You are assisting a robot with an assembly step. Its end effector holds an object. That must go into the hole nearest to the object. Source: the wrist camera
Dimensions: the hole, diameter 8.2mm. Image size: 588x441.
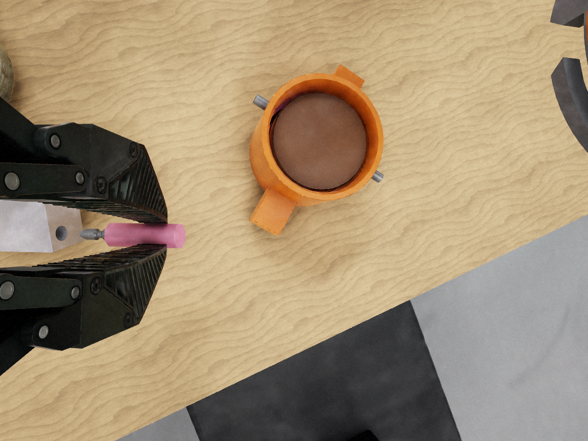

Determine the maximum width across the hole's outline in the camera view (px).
15
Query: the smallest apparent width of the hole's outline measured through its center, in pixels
12
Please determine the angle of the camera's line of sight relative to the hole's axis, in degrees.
48
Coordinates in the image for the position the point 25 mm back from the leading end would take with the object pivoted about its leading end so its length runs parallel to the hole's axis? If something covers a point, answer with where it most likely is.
[123, 234]
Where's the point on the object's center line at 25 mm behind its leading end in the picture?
[123, 234]
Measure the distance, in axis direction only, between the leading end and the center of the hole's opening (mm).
15.2
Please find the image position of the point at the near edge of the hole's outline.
[55, 233]
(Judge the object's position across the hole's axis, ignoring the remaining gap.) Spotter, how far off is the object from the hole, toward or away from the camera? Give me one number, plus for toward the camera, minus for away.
+3.8 mm
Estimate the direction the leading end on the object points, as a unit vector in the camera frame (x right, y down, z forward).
[-0.98, -0.01, 0.19]
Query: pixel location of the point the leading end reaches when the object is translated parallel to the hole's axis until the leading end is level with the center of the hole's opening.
[55, 233]
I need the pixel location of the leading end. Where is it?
[81, 234]
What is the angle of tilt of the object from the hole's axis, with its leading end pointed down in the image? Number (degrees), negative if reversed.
-1
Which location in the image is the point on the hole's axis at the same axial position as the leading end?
[86, 233]
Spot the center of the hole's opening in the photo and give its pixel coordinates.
[61, 233]
